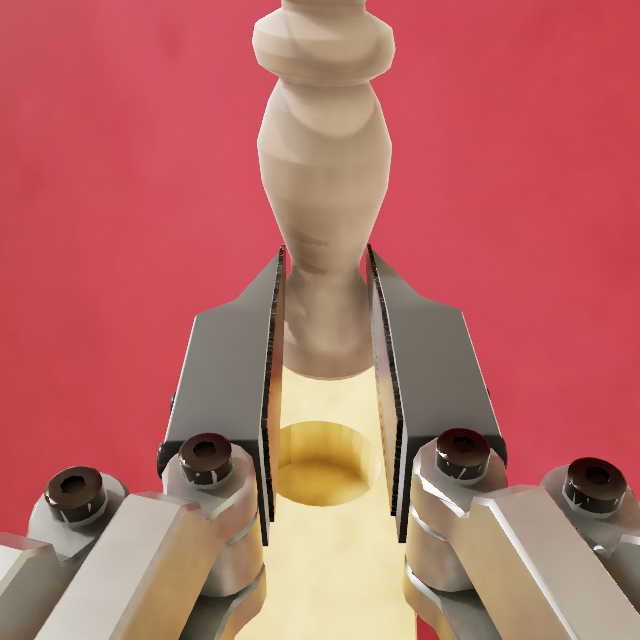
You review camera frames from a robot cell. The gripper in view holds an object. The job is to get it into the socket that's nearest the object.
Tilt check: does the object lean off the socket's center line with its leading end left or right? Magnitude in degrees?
0.2 degrees right

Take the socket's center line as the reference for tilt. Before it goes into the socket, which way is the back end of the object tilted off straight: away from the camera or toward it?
The back end is tilted 2.1° away from the camera.

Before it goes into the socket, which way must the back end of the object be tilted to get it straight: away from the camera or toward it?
The back end must be tilted 2.1° toward the camera.

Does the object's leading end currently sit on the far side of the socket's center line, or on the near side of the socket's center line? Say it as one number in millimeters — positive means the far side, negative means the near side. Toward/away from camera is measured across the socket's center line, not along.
9.2

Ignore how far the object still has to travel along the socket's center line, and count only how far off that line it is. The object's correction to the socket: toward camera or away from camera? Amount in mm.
Toward camera, 9.2 mm.
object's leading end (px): (325, 352)
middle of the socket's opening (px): (319, 460)
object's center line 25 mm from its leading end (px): (331, 244)
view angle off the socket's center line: 41.7 degrees
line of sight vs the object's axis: 52.8 degrees
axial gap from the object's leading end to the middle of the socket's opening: 22.4 mm
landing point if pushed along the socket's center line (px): (321, 429)
